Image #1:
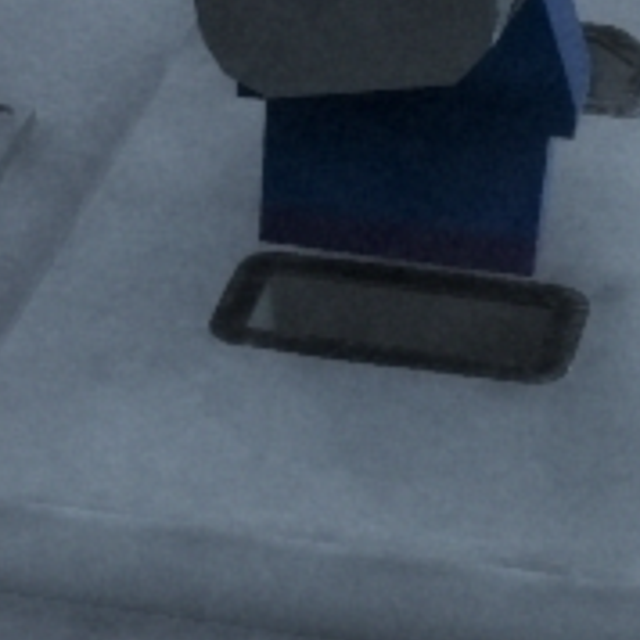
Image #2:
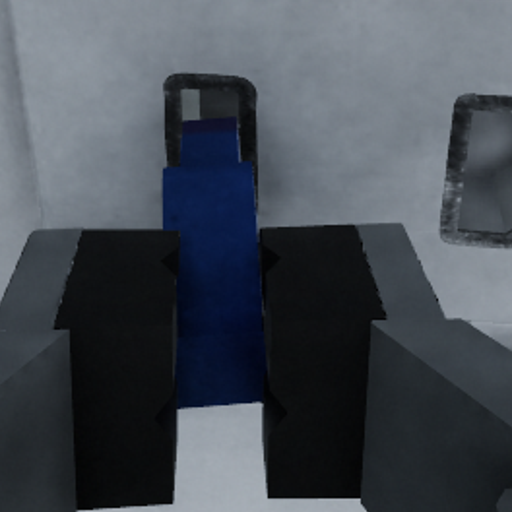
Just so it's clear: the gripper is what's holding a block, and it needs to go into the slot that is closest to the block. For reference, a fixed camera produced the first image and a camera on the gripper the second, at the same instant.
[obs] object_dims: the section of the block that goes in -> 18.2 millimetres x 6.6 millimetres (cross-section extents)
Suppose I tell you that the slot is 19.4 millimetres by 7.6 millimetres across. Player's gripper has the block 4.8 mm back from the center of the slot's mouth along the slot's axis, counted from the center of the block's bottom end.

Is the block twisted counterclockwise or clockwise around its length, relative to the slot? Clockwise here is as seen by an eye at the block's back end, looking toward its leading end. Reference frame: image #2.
Counterclockwise

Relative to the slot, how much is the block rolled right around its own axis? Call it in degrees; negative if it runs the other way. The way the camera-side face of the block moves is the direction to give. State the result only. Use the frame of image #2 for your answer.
-3

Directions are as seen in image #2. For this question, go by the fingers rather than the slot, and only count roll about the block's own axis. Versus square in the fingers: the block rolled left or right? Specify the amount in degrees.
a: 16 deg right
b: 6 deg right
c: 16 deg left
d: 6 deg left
d

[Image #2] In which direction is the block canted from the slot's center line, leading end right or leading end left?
Left

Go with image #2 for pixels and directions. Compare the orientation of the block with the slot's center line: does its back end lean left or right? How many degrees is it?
10 deg right

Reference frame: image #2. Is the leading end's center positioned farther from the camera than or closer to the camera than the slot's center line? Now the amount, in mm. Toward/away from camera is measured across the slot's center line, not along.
0.5 mm closer
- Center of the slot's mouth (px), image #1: (399, 315)
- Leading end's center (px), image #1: (403, 241)
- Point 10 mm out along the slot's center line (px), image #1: (400, 184)
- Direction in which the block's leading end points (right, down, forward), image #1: [-0.10, 0.90, 0.42]
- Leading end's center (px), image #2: (216, 177)
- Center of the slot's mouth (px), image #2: (211, 153)
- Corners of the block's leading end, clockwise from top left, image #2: (181, 120), (236, 115), (248, 228), (198, 233)
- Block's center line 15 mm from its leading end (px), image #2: (217, 272)
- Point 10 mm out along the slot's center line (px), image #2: (196, 205)
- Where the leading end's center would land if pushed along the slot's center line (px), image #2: (222, 153)
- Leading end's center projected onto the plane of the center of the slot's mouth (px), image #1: (402, 302)

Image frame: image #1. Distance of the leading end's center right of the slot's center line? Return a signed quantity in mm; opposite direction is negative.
0.2

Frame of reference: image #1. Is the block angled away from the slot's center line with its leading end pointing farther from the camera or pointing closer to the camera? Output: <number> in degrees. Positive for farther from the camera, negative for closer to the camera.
-9

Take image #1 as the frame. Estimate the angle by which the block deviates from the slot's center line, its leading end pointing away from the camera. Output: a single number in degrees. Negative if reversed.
-9
